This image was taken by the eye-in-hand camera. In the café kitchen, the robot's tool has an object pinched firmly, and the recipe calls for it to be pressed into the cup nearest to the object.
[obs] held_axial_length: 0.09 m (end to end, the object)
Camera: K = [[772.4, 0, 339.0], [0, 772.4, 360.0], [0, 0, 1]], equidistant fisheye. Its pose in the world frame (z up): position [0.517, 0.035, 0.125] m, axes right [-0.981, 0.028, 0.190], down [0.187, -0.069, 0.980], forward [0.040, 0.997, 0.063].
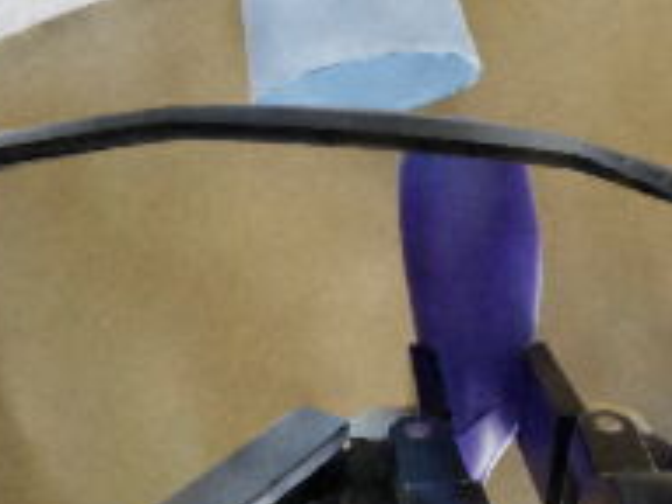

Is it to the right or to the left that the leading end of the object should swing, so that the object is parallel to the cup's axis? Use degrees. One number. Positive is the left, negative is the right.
6

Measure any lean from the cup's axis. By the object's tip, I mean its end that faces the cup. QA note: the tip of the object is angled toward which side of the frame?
Right

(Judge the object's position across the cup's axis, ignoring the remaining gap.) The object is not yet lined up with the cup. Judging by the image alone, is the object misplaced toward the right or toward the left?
Toward the right

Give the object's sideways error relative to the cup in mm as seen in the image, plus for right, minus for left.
+17.7 mm

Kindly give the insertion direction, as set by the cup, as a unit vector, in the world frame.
[0.00, 0.00, -1.00]

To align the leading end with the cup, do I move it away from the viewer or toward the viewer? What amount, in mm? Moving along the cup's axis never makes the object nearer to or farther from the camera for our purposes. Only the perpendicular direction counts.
Hard to tell from this view: somewhere between 24.0 mm toward and 13.0 mm toward. I'd look again from closer, or from another side.

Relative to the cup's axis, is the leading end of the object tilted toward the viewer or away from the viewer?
Away

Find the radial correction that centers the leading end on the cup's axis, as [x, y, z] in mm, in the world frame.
[19.8, -16.3, 0.0]

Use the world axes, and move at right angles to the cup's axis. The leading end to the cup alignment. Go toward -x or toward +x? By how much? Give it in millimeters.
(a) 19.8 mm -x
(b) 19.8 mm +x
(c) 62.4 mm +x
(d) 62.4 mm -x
b

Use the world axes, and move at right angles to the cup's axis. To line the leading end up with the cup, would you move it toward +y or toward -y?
-y

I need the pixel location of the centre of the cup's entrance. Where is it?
(367, 92)

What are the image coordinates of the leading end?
(455, 118)

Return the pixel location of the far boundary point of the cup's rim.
(378, 116)

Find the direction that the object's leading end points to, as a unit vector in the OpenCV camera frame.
[-0.07, -1.00, -0.02]

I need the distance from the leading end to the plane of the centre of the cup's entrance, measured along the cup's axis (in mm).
5.2 mm

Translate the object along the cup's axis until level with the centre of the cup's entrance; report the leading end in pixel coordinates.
(451, 97)

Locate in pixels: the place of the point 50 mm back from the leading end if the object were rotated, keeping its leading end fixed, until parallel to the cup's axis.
(498, 331)
